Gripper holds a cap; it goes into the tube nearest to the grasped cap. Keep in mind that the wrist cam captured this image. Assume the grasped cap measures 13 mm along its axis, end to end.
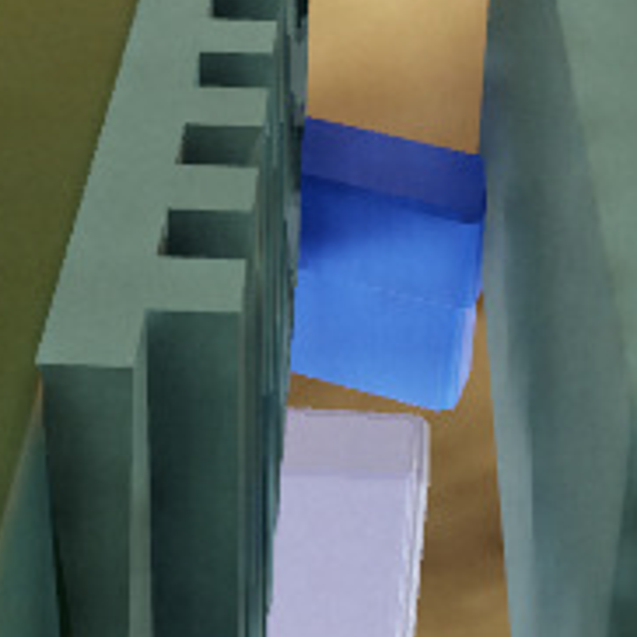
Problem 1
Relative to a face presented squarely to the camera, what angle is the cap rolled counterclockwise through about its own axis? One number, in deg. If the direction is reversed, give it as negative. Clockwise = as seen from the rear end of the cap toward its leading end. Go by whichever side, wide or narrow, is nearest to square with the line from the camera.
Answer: -17
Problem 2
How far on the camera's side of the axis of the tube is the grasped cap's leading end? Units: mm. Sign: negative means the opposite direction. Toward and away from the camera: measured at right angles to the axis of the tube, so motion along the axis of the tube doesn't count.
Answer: 0.5
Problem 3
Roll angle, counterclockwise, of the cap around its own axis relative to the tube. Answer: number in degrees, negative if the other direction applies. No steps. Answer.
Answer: -17
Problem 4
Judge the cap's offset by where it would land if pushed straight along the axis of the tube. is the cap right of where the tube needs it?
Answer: yes
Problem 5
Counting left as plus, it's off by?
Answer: -2.2 mm
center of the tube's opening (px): (323, 442)
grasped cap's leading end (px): (370, 369)
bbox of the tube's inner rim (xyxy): [226, 411, 417, 475]
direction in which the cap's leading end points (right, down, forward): [-0.03, 0.84, 0.54]
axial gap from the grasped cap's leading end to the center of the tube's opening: 5.7 mm
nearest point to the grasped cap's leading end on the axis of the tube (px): (327, 360)
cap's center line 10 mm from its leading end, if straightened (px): (380, 209)
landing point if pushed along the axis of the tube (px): (365, 452)
